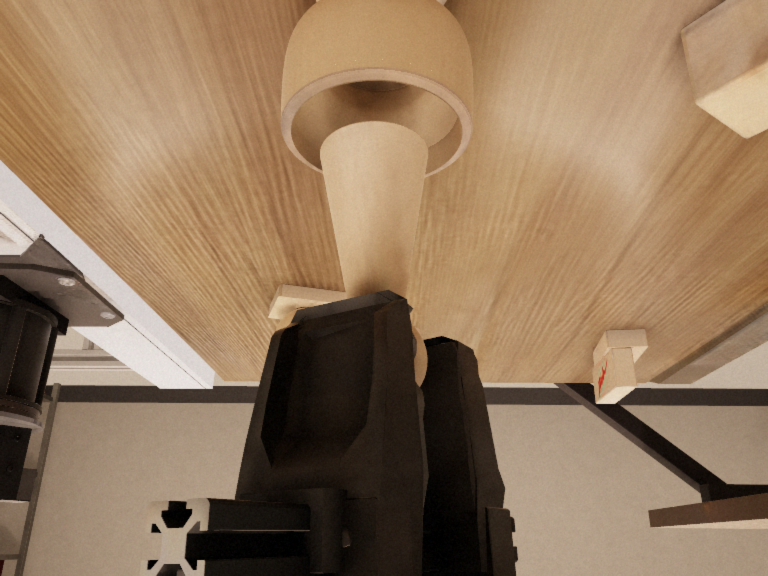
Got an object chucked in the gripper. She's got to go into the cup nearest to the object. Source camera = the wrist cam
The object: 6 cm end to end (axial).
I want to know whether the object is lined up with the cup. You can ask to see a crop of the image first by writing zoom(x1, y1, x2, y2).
zoom(140, 0, 550, 410)
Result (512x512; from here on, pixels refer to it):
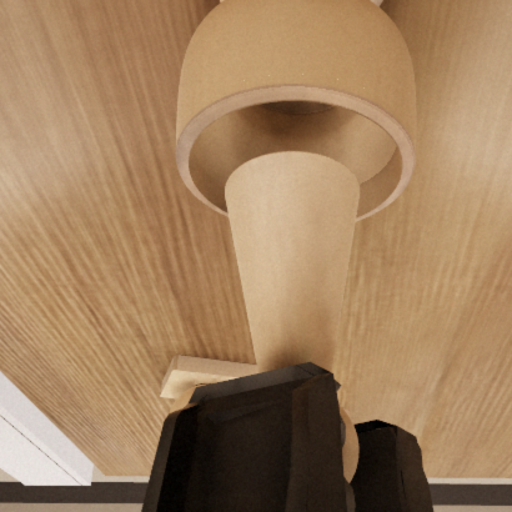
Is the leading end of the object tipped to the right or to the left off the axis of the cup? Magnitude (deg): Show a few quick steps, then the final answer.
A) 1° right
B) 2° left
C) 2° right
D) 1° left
Leading end at (292, 192)
30 mm back along its center line: (294, 339)
If it were straight, that would be at (289, 340)
The difference has a component of 4.7 px to the right
At about 5.85 px/mm, that's 4.7 / 5.85 = 0.8 mm
Its tail end leans asin(0.8 / 30) = 2° that way, so its leading end points to the left
Final answer: B
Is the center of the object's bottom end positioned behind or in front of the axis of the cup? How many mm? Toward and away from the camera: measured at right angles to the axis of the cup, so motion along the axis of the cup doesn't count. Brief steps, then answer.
Leading end at (292, 192), cup at (295, 170)
Gap along the axis ≈ 10.7 mm
Pushed straight in, it lands at (293, 144)
Its miss has a component of 25.4 px toward the viewer
Scale that way ≈ 3.12 px/mm
Offset = 25.4 / 3.12 = 8.1 mm
Final answer: in front, 8.1 mm
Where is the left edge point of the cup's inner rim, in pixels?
(189, 168)
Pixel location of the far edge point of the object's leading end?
(291, 228)
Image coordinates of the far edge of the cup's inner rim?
(294, 226)
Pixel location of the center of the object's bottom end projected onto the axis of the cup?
(295, 216)
